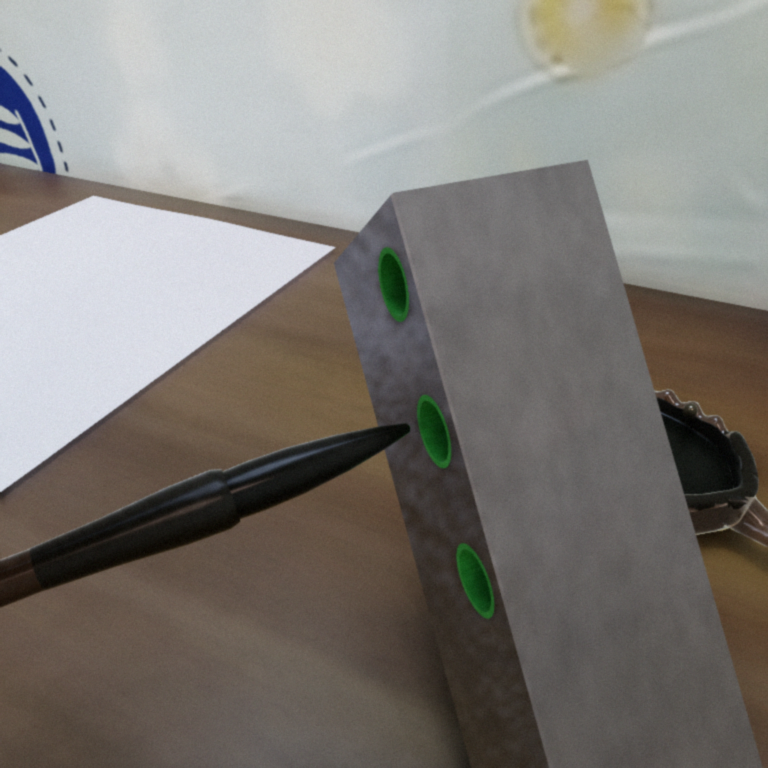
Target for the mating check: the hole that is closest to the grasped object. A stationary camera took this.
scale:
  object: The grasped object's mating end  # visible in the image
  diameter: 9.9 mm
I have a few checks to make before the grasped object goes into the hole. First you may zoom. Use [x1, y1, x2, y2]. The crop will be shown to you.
[250, 280, 500, 530]
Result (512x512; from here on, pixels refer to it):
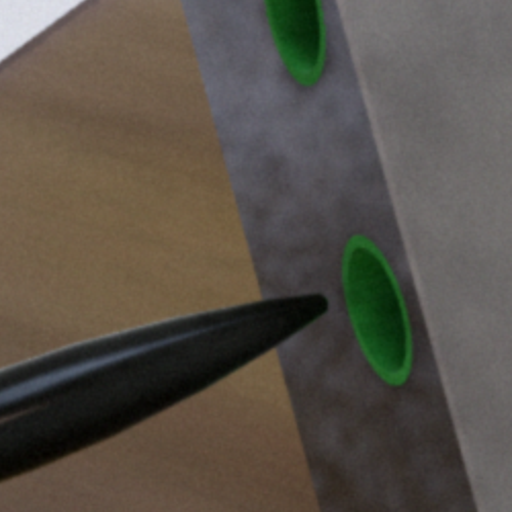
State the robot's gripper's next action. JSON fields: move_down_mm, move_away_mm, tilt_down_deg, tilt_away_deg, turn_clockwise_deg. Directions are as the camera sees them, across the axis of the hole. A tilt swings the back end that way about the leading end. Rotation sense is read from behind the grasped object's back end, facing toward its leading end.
{"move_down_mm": 2.2, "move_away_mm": -4.6, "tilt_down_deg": -5, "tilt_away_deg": -3, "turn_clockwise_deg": 0}
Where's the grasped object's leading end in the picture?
[328, 300]
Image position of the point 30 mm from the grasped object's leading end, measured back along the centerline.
[42, 409]
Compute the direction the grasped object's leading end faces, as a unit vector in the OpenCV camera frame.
[0.90, -0.33, 0.28]
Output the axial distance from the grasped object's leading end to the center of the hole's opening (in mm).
2.8 mm
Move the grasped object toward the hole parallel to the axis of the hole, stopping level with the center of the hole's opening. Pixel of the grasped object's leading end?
[353, 293]
